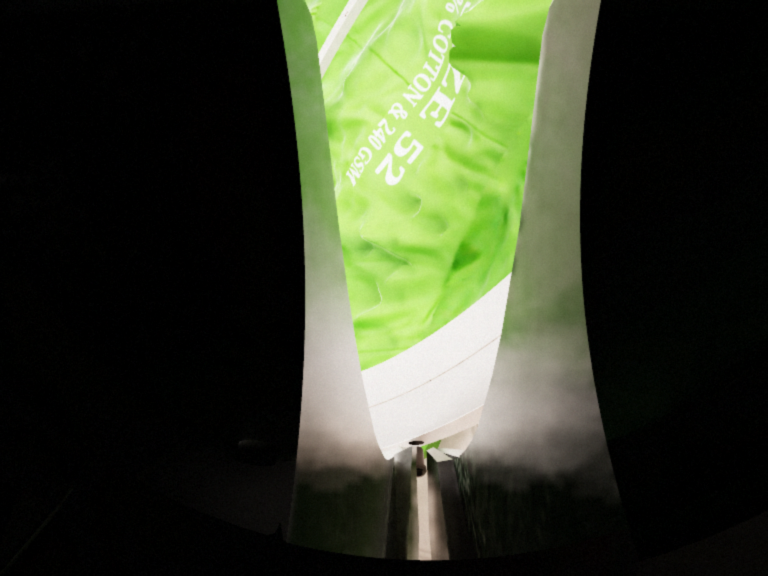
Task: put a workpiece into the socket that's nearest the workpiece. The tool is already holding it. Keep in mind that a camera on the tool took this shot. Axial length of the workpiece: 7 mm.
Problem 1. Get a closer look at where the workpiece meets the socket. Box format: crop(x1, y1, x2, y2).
crop(370, 400, 470, 500)
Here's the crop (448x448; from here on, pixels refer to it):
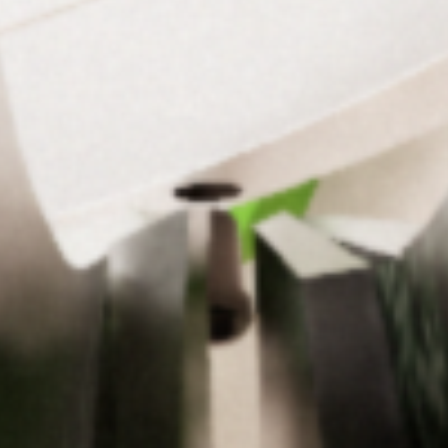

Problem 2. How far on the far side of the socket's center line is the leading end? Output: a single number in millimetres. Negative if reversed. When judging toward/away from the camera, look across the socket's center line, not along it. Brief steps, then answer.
Leading end at (206, 227), socket at (207, 192)
Gap along the axis ≈ 2.0 mm
Pushed straight in, it lands at (204, 195)
Its miss has a component of 3.5 px away from the camera
Scale that way ≈ 4.34 px/mm
Offset = 3.5 / 4.34 = 0.8 mm
=> 0.8

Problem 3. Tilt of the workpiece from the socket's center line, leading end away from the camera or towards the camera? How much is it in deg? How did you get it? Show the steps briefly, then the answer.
If it were straight, the workpiece would be seen about 76° from end-on
It's seen about 54° from end-on
Its back end leans 76 - 54 = 22° towards the camera, so its leading end points away from the camera
=> Away, 22 degrees

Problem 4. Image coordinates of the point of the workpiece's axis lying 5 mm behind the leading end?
(211, 297)

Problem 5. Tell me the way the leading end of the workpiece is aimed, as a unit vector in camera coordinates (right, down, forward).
[-0.01, -0.54, 0.84]

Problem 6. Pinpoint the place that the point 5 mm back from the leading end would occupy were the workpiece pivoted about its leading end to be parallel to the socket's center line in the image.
(211, 310)
